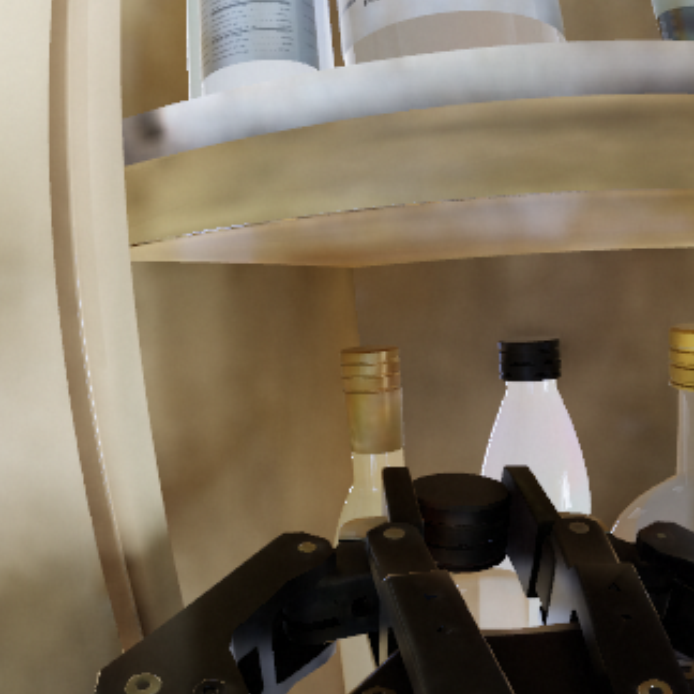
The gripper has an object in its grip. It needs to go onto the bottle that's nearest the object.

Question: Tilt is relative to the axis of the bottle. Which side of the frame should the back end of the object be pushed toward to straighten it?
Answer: Left
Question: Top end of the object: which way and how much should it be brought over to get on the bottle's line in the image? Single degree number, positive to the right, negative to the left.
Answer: -5°
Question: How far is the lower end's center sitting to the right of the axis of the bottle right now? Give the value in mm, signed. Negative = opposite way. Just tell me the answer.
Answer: -9.0
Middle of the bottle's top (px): [487, 586]
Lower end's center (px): [455, 550]
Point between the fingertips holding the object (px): [454, 498]
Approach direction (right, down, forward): [0.09, 0.98, 0.16]
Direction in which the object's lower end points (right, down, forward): [0.00, 0.98, 0.18]
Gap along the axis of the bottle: 12.3 mm
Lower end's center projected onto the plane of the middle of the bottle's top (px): [456, 587]
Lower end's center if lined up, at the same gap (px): [486, 549]
